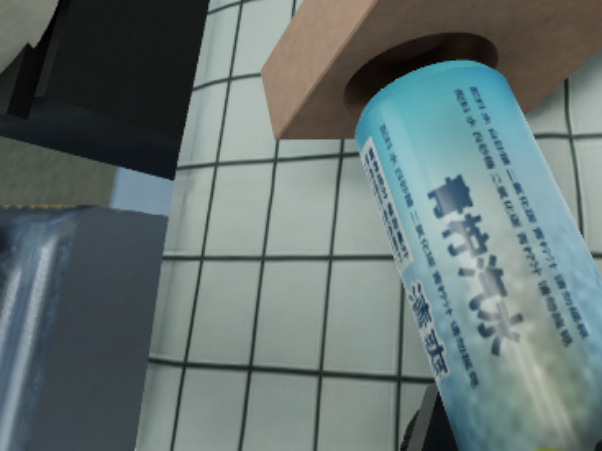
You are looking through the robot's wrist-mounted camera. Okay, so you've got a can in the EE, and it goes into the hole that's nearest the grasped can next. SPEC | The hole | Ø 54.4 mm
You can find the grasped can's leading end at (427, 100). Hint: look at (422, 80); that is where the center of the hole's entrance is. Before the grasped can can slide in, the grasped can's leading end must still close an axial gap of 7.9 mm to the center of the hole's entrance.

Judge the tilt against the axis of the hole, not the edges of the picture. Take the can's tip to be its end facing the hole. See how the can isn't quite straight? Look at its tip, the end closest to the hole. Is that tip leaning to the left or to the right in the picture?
Left

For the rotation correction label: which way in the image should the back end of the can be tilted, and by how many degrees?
Left, 3°

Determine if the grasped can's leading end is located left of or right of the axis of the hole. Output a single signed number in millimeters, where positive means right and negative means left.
-1

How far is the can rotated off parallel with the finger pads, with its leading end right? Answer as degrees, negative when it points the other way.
-1

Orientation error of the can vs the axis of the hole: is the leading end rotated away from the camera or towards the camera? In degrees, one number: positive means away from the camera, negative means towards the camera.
-1

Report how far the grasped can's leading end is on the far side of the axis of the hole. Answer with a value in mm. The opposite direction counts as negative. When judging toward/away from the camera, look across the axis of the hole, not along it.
0
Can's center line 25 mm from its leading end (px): (454, 167)
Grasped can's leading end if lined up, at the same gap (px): (429, 100)
